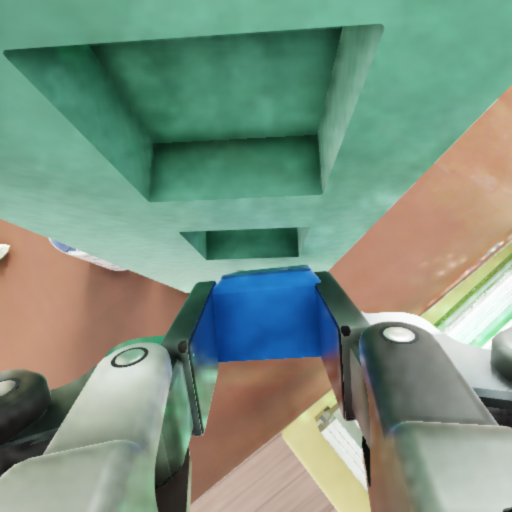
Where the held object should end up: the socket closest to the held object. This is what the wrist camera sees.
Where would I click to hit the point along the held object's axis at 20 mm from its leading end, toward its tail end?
(275, 331)
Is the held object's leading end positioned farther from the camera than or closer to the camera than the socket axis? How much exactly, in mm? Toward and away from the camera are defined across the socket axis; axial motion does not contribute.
Closer, 2.1 mm
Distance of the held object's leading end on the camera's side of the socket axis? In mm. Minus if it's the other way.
2.1
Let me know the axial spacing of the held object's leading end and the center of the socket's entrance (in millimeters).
8.5 mm
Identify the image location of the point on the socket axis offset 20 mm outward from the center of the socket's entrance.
(249, 306)
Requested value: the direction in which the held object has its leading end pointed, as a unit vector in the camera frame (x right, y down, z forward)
[-0.10, -0.99, 0.01]
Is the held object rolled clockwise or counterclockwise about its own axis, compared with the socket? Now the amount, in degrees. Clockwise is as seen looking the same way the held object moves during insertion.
Counterclockwise, 6°
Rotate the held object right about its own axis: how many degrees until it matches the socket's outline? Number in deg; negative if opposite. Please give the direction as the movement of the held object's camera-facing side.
6
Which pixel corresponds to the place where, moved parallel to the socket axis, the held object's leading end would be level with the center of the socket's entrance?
(267, 244)
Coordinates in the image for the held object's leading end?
(268, 269)
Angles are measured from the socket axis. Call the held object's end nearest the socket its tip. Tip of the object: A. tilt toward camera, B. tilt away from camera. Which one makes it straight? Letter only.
B
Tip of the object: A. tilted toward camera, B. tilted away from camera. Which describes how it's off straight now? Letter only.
A
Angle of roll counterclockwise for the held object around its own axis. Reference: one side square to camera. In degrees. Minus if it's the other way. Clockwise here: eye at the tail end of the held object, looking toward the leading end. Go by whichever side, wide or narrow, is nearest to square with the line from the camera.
7
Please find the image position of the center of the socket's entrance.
(248, 246)
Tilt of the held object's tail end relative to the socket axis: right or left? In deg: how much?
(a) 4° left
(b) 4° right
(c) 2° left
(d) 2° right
b
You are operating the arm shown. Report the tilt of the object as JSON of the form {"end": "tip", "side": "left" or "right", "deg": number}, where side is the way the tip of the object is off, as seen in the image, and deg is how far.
{"end": "tip", "side": "left", "deg": 4}
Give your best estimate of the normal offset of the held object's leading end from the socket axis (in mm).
6.7 mm
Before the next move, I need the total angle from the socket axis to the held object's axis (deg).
13°
